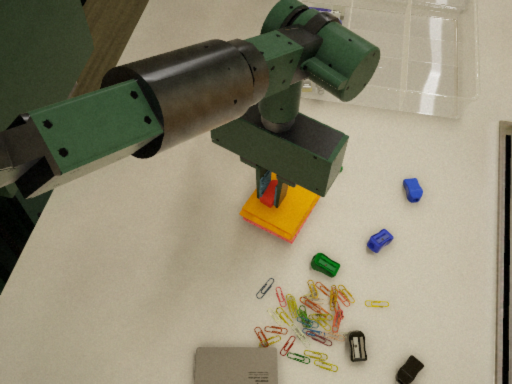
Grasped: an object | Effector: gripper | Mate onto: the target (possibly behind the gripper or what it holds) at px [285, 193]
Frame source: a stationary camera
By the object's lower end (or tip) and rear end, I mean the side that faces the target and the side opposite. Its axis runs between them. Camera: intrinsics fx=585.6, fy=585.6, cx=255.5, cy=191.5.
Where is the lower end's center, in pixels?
(272, 195)
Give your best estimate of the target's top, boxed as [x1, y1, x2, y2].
[245, 160, 325, 233]
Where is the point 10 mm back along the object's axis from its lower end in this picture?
(272, 192)
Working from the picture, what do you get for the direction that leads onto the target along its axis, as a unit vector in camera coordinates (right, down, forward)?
[0.00, 0.53, 0.85]
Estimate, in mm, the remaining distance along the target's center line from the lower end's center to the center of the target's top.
Hard to tell at this size: roughly 0 to 40 mm. A closer look would help.
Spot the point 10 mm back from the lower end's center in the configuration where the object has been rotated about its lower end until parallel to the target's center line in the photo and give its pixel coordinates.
(272, 191)
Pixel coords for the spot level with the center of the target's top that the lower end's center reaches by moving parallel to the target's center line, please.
(272, 197)
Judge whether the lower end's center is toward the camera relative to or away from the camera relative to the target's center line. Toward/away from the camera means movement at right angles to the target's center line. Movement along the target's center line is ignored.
Toward
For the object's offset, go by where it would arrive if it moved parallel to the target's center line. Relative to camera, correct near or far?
Far
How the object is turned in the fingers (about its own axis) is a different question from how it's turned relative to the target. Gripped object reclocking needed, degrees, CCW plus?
+6°
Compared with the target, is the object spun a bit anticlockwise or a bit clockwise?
clockwise
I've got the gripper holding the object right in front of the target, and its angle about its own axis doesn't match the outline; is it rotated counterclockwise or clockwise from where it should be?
It's rotated 6° clockwise from where it should be.
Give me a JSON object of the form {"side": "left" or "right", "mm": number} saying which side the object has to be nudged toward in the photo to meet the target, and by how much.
{"side": "right", "mm": 16.9}
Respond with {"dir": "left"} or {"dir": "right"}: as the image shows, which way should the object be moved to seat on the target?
{"dir": "right"}
